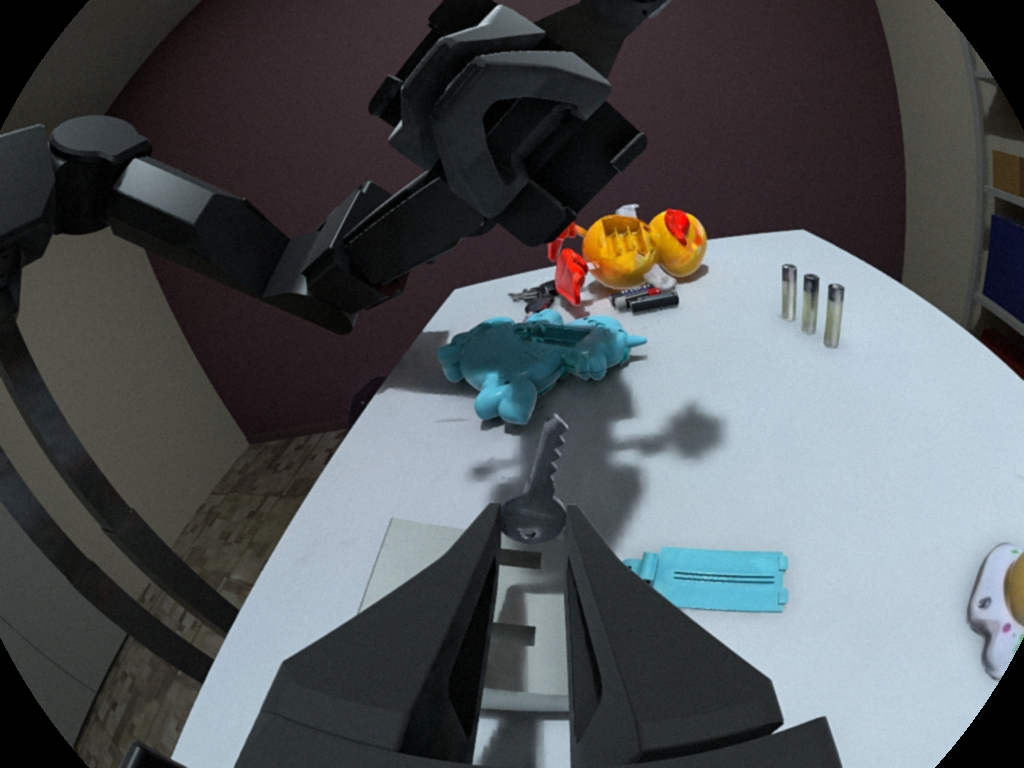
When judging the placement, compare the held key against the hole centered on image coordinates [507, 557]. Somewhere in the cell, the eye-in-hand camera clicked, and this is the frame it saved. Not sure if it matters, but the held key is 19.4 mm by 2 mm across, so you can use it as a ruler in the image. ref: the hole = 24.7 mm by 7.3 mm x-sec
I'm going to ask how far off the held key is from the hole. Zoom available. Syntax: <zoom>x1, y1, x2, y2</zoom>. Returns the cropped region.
<zoom>360, 340, 670, 650</zoom>
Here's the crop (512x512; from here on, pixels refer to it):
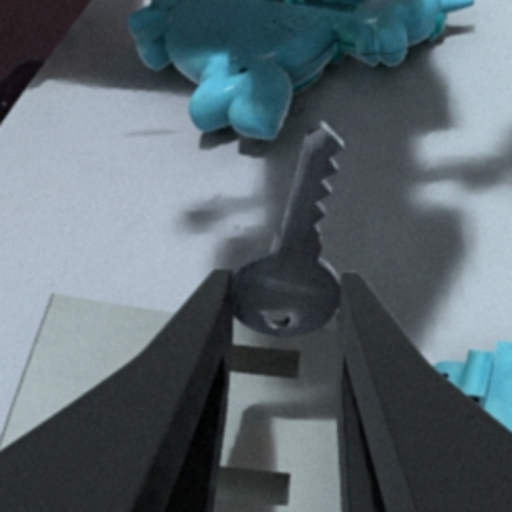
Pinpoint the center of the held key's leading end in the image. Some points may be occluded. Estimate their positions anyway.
[273, 332]
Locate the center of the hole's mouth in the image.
[244, 359]
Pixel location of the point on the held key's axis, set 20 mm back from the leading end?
[295, 246]
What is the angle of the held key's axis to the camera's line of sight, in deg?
46
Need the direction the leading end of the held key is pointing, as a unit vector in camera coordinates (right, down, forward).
[-0.16, 0.91, 0.37]
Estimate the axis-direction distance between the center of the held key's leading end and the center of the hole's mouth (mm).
29
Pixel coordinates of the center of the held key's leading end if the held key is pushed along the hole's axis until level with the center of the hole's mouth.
[263, 400]
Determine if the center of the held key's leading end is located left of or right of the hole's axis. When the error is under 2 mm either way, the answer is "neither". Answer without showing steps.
Right
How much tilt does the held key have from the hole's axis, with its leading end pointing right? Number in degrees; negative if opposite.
-6
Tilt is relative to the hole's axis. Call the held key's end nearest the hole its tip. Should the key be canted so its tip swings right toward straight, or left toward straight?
Right
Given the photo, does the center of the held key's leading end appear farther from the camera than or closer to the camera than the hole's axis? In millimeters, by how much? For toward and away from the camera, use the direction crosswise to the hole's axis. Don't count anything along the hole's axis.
10 mm closer
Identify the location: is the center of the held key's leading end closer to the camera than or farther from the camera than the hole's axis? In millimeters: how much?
10 mm closer
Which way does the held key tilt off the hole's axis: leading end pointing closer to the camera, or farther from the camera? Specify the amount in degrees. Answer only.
14 deg closer
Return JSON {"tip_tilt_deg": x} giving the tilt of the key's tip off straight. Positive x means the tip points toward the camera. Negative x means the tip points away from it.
{"tip_tilt_deg": 14}
